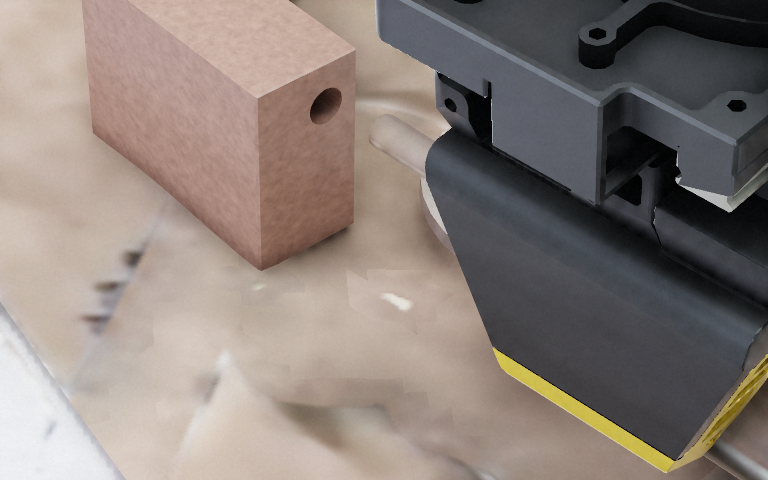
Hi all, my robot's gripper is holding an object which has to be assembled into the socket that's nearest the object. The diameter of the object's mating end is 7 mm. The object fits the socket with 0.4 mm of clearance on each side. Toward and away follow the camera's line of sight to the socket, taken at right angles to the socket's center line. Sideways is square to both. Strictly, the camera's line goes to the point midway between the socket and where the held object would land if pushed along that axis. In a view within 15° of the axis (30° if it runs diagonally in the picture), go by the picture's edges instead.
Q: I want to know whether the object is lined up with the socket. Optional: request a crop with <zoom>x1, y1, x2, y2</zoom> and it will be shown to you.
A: <zoom>270, 20, 420, 170</zoom>
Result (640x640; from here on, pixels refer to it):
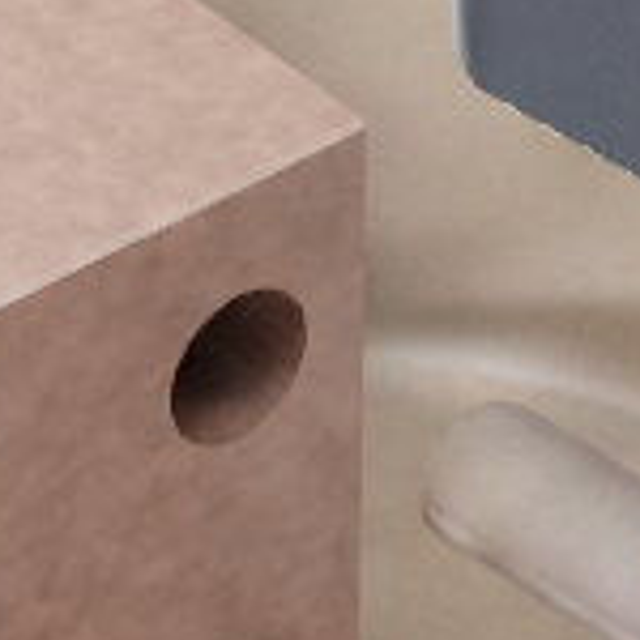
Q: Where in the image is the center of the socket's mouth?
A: (238,367)
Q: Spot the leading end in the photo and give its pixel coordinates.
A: (470,465)
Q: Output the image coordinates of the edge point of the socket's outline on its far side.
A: (282,399)
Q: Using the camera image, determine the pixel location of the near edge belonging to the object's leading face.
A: (438,441)
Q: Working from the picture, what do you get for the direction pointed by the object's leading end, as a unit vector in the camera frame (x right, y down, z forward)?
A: [-0.74, -0.48, 0.47]
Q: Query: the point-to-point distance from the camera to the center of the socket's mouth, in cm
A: 41.8 cm
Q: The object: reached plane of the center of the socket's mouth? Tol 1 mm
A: No
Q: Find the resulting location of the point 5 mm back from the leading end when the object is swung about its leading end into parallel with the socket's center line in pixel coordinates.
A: (546,521)
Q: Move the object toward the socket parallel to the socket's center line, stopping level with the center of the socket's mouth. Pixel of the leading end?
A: (365,388)
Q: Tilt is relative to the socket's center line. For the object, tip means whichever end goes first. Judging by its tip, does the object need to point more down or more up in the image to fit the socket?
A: up
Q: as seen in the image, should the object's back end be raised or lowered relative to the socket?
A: it should be lowered.
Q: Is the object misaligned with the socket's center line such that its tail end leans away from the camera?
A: Yes
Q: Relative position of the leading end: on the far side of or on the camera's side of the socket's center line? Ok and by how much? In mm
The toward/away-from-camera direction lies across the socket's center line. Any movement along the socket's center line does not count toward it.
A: 8.2 mm to the far side
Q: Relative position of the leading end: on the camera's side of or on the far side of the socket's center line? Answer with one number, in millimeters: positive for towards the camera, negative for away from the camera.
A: -8.2
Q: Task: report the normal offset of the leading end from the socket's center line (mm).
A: 8.6
